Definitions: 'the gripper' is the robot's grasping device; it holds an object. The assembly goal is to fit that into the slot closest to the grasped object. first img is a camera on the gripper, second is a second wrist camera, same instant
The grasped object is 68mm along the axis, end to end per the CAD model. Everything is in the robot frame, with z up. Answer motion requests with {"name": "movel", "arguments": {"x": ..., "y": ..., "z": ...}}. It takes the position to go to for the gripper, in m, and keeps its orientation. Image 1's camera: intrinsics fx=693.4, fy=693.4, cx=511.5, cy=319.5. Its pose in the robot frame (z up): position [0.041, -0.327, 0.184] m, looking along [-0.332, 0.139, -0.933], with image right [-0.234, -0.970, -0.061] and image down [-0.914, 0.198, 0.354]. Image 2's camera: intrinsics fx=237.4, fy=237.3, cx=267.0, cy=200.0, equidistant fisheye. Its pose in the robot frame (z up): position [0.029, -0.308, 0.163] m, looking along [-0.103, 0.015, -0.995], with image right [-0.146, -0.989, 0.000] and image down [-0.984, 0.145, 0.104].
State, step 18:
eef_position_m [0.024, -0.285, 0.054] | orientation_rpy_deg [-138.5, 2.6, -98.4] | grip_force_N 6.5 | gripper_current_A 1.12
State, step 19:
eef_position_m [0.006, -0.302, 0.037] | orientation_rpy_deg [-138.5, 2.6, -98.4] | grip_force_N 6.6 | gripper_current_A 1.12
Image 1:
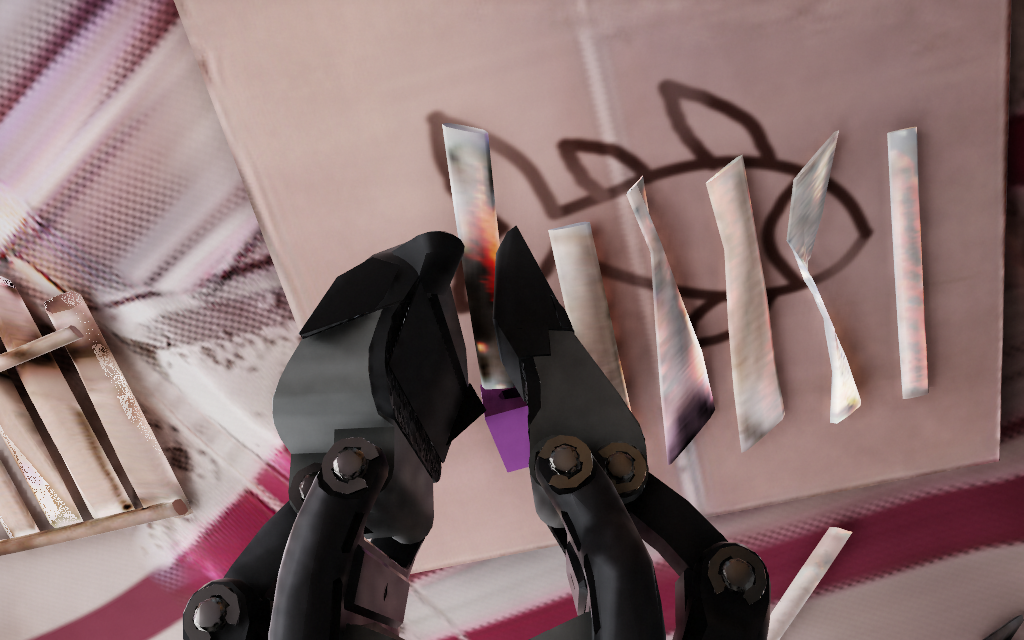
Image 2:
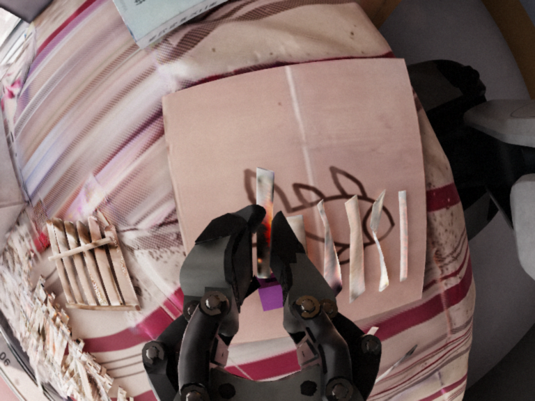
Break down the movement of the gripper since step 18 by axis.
[-0.018, -0.017, -0.017]
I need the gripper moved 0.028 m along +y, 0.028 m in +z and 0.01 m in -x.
{"name": "movel", "arguments": {"x": -0.004, "y": -0.274, "z": 0.065}}
